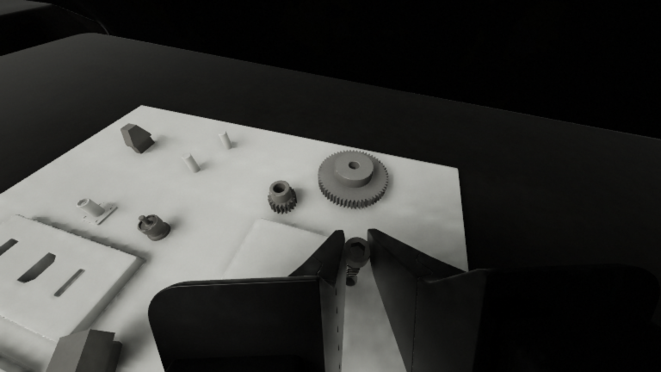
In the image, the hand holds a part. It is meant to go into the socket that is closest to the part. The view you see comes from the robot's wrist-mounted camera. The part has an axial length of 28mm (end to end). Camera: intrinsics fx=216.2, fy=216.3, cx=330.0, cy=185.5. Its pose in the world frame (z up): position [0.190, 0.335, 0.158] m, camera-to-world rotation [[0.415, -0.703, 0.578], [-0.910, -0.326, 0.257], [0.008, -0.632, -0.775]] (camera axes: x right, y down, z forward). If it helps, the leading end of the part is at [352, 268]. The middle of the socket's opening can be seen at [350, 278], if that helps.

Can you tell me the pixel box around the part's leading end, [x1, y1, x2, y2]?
[344, 261, 359, 276]

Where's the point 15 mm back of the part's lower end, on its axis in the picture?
[354, 259]

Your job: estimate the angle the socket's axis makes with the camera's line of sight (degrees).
17

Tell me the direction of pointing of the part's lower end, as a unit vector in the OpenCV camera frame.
[-0.01, 0.63, 0.78]

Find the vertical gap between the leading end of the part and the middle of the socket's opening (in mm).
12.3

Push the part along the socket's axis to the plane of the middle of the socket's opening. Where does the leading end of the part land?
[350, 275]

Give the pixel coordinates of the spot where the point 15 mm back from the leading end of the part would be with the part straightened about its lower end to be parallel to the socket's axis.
[354, 259]

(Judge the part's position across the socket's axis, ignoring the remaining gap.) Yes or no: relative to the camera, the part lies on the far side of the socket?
Yes

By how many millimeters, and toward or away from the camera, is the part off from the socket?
1.5 mm away from the camera.

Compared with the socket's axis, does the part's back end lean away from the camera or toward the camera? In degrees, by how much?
0°

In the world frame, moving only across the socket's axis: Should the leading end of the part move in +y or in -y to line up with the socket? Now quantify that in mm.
0.4 mm -y

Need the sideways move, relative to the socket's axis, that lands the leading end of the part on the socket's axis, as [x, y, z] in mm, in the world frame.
[-1.5, -0.4, 0.0]

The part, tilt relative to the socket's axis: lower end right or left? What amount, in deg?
0°

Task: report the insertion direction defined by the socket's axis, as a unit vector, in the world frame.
[0.00, 0.00, -1.00]
